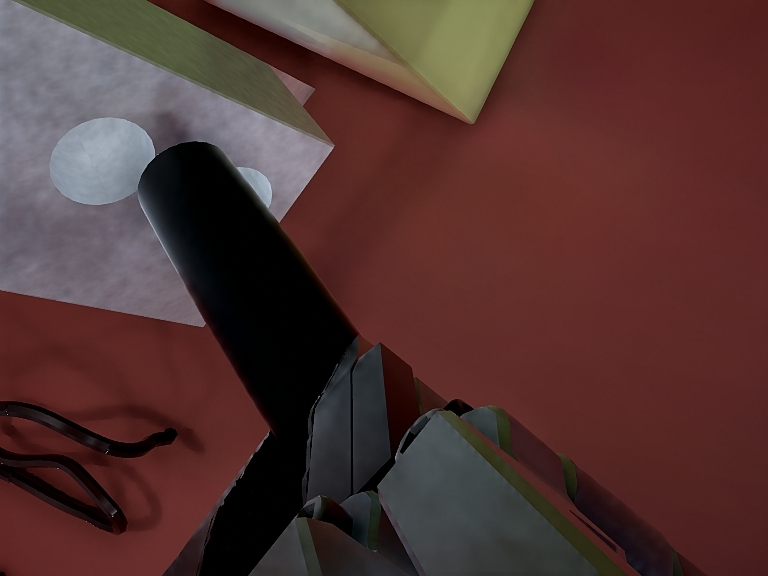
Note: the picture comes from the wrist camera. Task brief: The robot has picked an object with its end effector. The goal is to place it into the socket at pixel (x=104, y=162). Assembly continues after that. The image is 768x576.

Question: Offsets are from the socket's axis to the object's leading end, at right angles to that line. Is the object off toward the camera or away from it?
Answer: toward
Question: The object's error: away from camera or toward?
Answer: Toward the camera.
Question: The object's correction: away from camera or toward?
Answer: Away from the camera.
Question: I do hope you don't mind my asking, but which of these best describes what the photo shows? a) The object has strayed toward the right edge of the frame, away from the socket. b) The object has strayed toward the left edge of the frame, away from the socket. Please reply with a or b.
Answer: a
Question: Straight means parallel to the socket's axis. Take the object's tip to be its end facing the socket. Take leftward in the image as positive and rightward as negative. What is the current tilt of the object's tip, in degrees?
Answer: 2°
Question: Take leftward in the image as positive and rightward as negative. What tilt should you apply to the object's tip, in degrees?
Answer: -2°
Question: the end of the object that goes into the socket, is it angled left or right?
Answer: left
